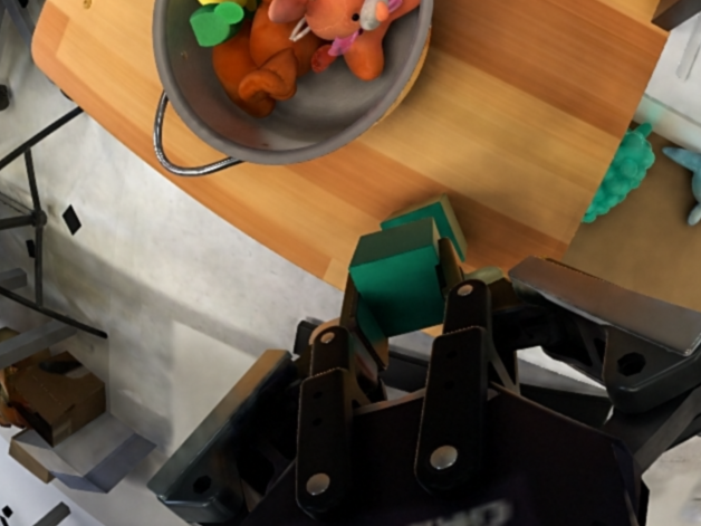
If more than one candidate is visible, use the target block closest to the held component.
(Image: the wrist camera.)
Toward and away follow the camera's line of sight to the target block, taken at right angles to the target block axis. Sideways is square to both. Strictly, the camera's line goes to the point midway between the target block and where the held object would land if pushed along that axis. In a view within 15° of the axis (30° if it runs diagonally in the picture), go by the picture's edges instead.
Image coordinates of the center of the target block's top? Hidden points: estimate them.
(421, 243)
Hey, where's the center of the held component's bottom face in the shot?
(408, 259)
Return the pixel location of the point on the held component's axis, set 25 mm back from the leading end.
(405, 289)
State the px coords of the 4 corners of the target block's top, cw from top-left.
(379, 223), (440, 201), (465, 262), (404, 283)
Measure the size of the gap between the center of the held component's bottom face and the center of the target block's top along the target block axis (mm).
27 mm
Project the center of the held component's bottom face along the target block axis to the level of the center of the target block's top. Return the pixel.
(418, 242)
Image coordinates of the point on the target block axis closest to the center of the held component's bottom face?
(412, 260)
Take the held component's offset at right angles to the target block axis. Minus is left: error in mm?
-2 mm
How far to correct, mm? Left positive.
-2 mm
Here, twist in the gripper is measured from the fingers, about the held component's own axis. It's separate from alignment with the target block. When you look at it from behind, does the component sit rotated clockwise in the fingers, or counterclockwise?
clockwise
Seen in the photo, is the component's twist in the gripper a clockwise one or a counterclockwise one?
It's a clockwise twist.
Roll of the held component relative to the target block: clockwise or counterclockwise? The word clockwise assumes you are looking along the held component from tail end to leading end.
Clockwise
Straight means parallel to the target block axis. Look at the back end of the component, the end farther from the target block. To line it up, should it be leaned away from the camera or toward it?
Toward it
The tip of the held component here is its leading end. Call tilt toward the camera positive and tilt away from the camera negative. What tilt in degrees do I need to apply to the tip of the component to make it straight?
-4°
